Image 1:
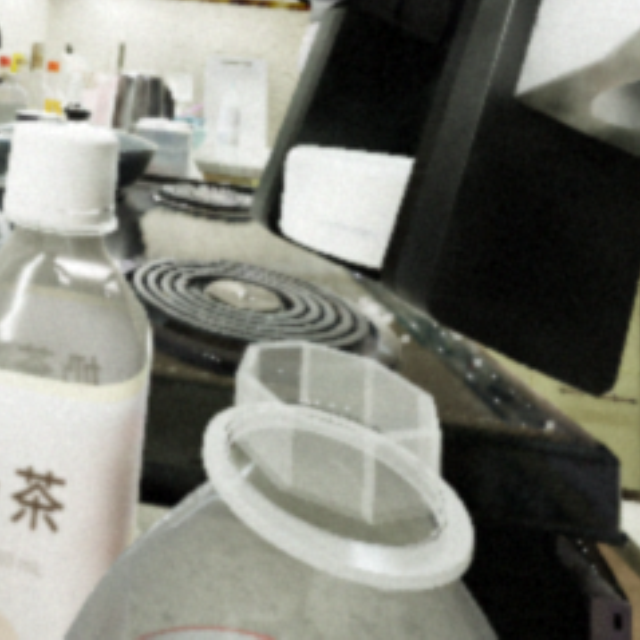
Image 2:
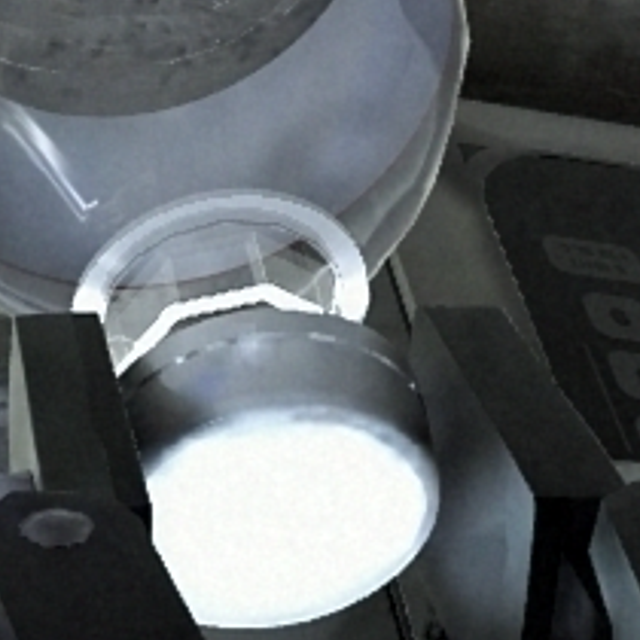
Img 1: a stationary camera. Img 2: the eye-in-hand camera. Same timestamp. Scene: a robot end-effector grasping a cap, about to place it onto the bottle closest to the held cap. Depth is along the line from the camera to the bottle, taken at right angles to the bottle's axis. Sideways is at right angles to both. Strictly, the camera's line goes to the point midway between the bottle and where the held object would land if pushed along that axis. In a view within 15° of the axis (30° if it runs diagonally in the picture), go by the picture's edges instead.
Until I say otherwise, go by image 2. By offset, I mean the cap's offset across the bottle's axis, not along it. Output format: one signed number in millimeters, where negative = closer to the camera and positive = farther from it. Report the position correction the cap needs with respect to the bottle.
8.7
